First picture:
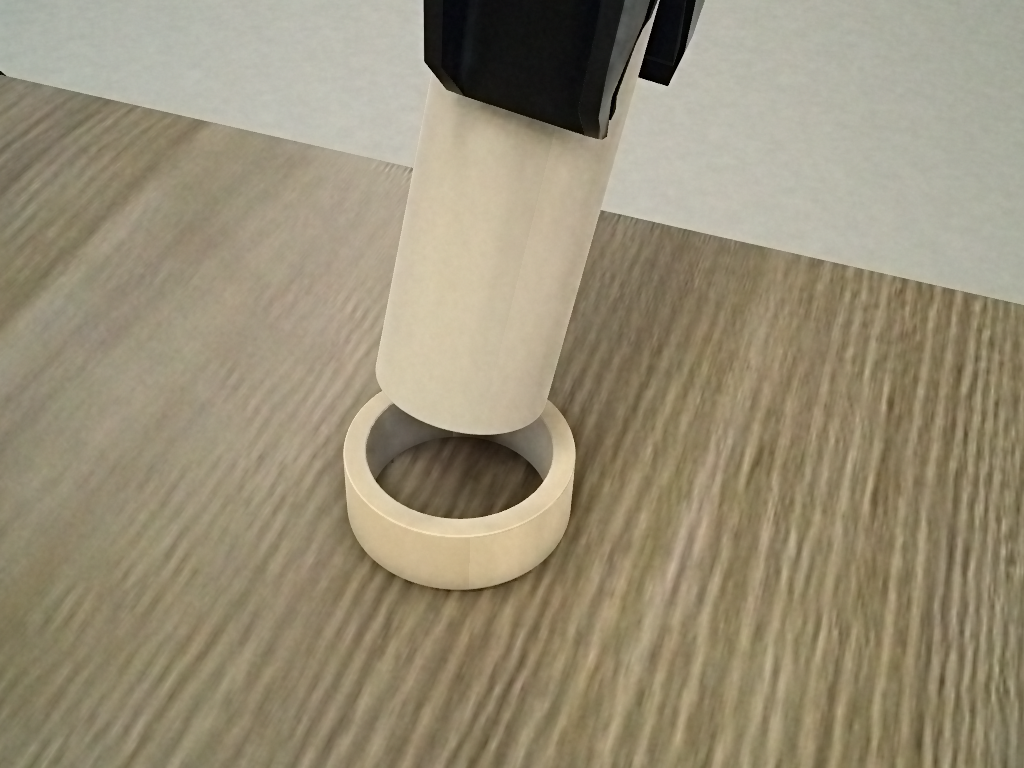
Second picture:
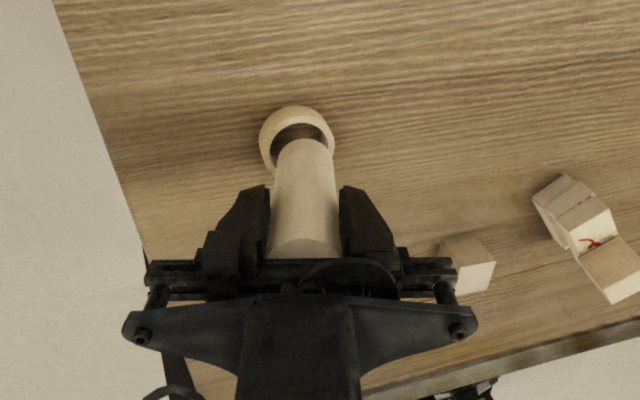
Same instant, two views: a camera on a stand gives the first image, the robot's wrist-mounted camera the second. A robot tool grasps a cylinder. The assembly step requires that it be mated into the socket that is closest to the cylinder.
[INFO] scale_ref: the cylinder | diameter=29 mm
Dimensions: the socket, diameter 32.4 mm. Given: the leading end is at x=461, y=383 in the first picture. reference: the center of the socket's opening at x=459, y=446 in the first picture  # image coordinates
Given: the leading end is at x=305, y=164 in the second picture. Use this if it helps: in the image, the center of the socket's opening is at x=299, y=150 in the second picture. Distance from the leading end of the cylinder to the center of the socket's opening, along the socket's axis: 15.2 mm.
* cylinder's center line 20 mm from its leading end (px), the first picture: x=485, y=279
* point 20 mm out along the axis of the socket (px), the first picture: x=460, y=362
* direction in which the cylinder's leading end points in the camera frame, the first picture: [-0.22, 0.82, 0.53]
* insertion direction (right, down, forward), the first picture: [-0.04, 0.73, 0.68]
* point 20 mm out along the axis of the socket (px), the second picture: x=307, y=168
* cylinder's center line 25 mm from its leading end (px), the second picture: x=304, y=186
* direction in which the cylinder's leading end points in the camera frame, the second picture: [-0.02, -0.49, 0.87]
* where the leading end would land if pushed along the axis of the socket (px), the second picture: x=299, y=150
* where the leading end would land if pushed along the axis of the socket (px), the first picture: x=460, y=446
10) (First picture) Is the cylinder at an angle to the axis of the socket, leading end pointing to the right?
no
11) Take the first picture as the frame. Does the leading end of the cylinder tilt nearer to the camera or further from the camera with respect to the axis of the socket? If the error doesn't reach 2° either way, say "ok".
nearer
